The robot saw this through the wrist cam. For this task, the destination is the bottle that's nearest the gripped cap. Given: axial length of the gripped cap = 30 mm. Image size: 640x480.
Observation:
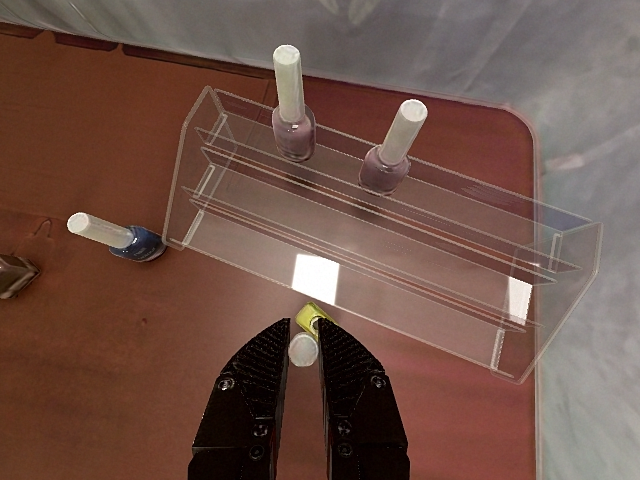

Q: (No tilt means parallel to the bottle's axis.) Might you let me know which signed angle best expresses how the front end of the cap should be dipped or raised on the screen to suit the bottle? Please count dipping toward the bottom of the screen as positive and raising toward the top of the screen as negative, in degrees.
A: -3°

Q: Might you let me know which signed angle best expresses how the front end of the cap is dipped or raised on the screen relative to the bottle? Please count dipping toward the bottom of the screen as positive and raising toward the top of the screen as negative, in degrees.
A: +3°

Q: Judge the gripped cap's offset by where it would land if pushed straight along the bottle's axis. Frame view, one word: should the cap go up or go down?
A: up

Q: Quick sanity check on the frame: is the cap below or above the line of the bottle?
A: Below

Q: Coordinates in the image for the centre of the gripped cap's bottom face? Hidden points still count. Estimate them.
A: (304, 345)

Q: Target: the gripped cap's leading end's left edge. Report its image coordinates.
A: (290, 345)

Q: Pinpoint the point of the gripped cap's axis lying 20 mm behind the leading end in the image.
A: (303, 348)

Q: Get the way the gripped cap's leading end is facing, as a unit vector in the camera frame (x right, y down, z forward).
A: [-0.04, 0.30, 0.95]

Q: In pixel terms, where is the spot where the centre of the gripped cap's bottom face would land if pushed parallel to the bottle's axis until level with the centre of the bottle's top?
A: (305, 341)

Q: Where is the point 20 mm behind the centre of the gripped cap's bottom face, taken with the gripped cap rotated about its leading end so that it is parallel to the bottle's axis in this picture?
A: (302, 350)

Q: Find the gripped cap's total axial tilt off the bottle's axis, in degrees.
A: 3 degrees
